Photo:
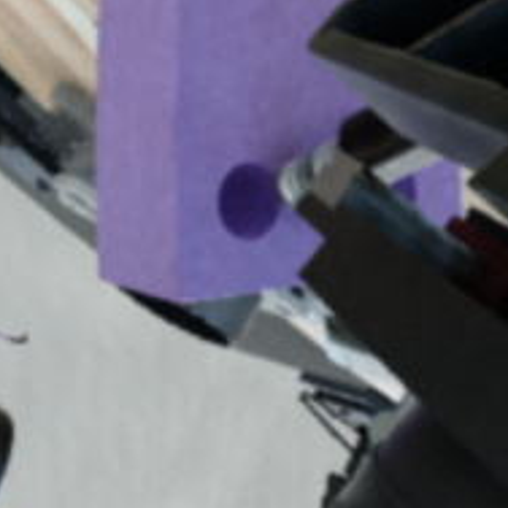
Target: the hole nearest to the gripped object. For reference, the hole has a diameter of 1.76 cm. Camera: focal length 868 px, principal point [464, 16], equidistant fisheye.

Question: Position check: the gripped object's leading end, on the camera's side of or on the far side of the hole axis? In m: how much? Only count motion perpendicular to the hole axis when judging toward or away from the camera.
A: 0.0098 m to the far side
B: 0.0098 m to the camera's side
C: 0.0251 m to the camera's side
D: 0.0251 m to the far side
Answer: A
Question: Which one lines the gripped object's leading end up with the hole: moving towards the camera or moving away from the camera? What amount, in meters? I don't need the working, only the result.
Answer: towards, 0.0098 m
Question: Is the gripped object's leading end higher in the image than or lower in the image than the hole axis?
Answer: higher
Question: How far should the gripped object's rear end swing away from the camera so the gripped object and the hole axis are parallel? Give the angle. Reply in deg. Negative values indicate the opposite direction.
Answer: -4.3
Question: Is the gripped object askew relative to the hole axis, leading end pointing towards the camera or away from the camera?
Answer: towards
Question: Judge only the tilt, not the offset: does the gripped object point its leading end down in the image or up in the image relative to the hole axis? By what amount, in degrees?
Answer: down, 22.4°
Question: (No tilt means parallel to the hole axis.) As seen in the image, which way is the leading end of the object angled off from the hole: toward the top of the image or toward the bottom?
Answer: bottom
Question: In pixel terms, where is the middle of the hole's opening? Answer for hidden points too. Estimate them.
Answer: [250, 201]
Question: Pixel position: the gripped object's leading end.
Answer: [291, 188]
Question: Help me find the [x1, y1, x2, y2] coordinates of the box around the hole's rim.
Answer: [218, 162, 280, 240]
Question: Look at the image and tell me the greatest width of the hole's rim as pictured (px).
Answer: 79 px
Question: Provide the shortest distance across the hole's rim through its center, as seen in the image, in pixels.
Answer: 62 px
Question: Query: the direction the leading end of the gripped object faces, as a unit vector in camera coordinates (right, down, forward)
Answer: [-0.78, 0.45, 0.43]
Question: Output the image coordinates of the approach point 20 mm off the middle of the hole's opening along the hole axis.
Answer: [308, 206]
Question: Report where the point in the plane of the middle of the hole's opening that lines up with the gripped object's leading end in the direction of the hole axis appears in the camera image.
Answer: [284, 188]
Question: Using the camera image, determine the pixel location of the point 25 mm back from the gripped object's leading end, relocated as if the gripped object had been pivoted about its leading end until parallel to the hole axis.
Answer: [368, 193]
